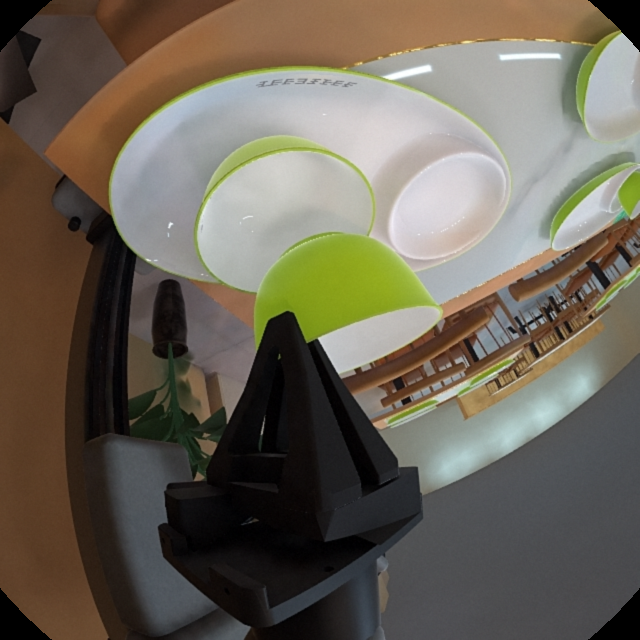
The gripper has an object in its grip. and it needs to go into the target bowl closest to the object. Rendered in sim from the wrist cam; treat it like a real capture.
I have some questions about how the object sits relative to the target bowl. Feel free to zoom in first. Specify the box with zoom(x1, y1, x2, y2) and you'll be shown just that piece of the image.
zoom(150, 30, 520, 400)
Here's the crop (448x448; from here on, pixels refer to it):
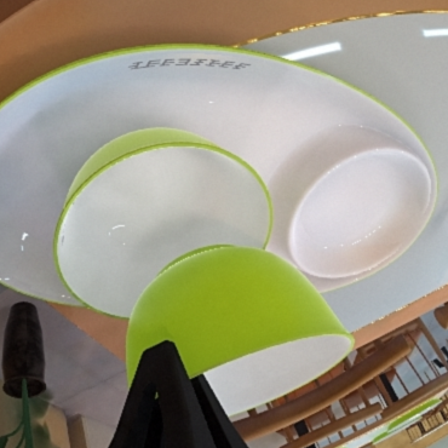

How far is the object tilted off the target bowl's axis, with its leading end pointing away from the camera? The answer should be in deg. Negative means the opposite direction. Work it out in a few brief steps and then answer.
Leading end at (203, 280)
50 mm back along its center line: (235, 362)
If it were straight, that would be at (235, 355)
The difference has a component of 7.8 px away from the camera
At about 0.93 px/mm, that's 7.8 / 0.93 = 8.4 mm
Its tail end leans asin(8.4 / 50) = 10° that way, so its leading end points towards the camera
So: -10

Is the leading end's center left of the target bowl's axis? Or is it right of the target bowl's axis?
Right

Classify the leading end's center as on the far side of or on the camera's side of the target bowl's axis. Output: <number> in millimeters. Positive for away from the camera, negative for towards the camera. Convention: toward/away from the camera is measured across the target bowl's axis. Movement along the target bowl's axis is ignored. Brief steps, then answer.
Leading end at (203, 280), target bowl at (168, 247)
Gap along the axis ≈ 5.3 mm
Pushed straight in, it lands at (200, 274)
Its miss has a component of 36.6 px away from the camera
Scale that way ≈ 1.32 px/mm
Offset = 36.6 / 1.32 = 27.7 mm
So: +27.7

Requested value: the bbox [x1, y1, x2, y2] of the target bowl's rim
[57, 148, 269, 318]

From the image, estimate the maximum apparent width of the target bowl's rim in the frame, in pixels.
218

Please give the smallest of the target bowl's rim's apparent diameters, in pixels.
163

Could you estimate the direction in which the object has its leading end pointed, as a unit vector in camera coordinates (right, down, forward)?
[-0.32, -0.88, 0.34]

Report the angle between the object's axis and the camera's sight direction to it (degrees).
59

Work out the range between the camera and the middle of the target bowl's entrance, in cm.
17.7 cm

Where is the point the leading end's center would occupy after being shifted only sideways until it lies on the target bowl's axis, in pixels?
(171, 254)

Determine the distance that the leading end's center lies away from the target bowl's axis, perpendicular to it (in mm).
29.6
